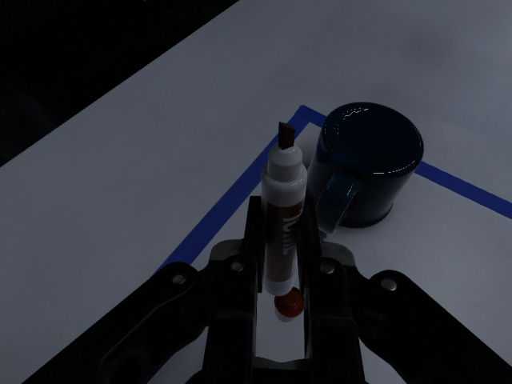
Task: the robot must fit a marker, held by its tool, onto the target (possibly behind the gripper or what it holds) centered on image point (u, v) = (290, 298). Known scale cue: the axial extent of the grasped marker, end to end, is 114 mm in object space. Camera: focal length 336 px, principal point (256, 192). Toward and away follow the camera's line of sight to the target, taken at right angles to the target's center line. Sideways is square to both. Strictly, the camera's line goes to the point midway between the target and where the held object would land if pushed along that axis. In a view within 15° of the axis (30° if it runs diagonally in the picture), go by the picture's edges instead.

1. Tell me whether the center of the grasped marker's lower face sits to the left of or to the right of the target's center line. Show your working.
Leading end at (277, 281), target at (290, 298)
Gap along the axis ≈ 10.7 mm
Pushed straight on, it lands at (276, 287)
Its miss has a component of 17.4 px to the left
Scale that way ≈ 1.7 px/mm
Offset = 17.4 / 1.7 = 10.2 mm
So: left

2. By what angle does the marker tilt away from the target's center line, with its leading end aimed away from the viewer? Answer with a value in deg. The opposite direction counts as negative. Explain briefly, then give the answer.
Leading end at (277, 281)
50 mm back along its center line: (280, 233)
If it were straight, that would be at (287, 243)
The difference has a component of 7.9 px away from the viewer
At about 1.96 px/mm, that's 7.9 / 1.96 = 4.0 mm
Its top leans asin(4.0 / 50) = 5° that way, so its leading end points toward the viewer
So: -5

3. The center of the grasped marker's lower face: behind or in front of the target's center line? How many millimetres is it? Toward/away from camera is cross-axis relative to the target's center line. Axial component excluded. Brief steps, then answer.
Leading end at (277, 281), target at (290, 298)
Gap along the axis ≈ 10.7 mm
Pushed straight on, it lands at (276, 287)
Its miss has a component of 5.1 px away from the viewer
Scale that way ≈ 1.64 px/mm
Offset = 5.1 / 1.64 = 3.1 mm
So: behind, 3.1 mm
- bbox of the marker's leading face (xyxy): [262, 267, 293, 296]
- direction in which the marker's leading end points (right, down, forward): [0.02, 0.65, 0.76]
